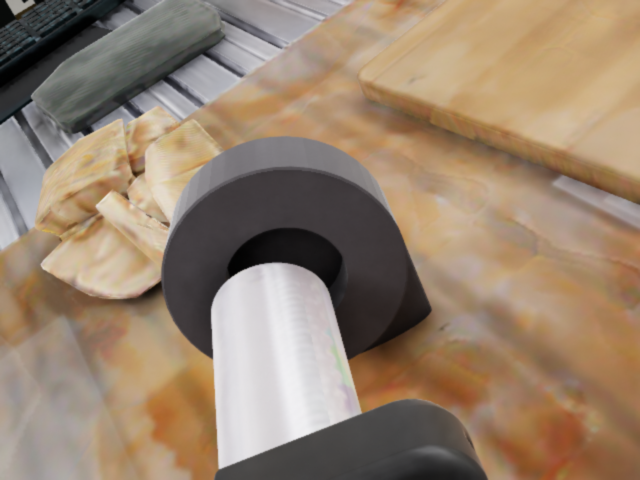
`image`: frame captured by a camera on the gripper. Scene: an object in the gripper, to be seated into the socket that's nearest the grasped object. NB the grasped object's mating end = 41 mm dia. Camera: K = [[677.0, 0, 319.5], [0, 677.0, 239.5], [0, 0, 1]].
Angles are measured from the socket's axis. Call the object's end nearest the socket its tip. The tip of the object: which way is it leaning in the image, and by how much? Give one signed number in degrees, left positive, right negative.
4°
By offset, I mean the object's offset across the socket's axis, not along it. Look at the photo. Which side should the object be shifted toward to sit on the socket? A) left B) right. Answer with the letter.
B
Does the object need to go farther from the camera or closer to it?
Closer to the camera, by 5.9 mm.
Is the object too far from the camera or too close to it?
Too far from the camera, by 5.9 mm.
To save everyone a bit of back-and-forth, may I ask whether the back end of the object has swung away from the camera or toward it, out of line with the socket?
Away
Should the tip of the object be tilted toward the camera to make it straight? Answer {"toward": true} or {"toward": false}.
{"toward": false}
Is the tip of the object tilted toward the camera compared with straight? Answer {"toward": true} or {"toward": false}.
{"toward": true}
